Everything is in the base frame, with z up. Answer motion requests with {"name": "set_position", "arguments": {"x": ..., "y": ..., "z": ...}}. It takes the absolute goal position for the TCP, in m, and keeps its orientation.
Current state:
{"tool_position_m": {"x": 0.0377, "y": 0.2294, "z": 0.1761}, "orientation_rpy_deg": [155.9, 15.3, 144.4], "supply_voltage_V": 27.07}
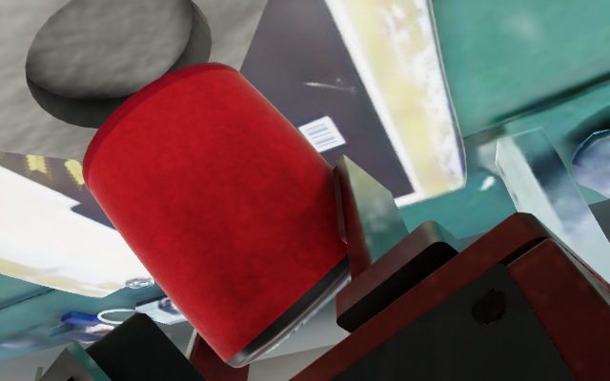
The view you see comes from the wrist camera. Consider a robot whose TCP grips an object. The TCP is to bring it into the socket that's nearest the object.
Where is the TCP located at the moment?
{"x": 0.0377, "y": 0.2294, "z": 0.1761}
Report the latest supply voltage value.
27.07 V
